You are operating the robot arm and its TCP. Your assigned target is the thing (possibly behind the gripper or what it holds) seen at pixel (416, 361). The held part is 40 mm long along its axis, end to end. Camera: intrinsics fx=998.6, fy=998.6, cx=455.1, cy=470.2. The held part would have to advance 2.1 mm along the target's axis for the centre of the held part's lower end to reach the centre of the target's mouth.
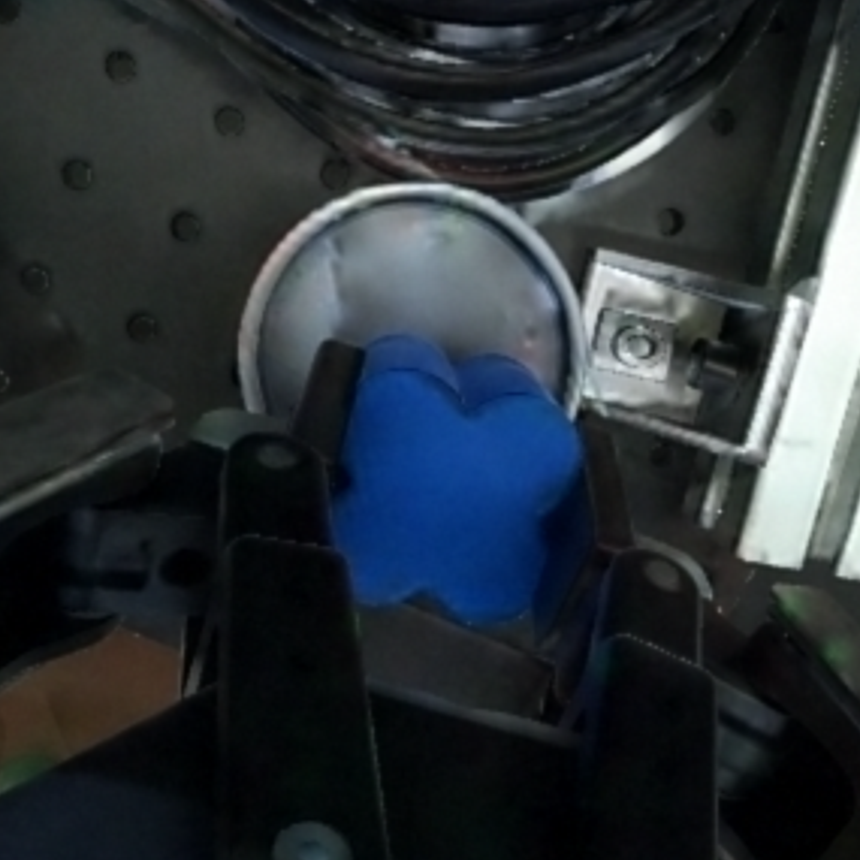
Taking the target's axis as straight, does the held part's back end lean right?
No
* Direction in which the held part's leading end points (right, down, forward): [-0.06, -0.26, 0.96]
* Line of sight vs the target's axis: 9 deg
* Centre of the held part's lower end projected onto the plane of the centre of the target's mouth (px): (433, 438)
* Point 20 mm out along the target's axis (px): (425, 377)
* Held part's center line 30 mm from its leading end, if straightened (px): (453, 481)
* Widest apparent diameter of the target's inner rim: 312 px
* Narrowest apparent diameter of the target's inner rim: 307 px
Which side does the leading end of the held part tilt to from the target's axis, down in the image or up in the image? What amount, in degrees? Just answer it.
Up, 1 deg
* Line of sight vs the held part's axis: 13 deg
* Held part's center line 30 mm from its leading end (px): (443, 483)
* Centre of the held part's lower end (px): (434, 440)
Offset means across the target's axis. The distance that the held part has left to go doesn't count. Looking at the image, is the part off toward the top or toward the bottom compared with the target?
It's off toward the bottom of the image.
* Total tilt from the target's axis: 3 deg
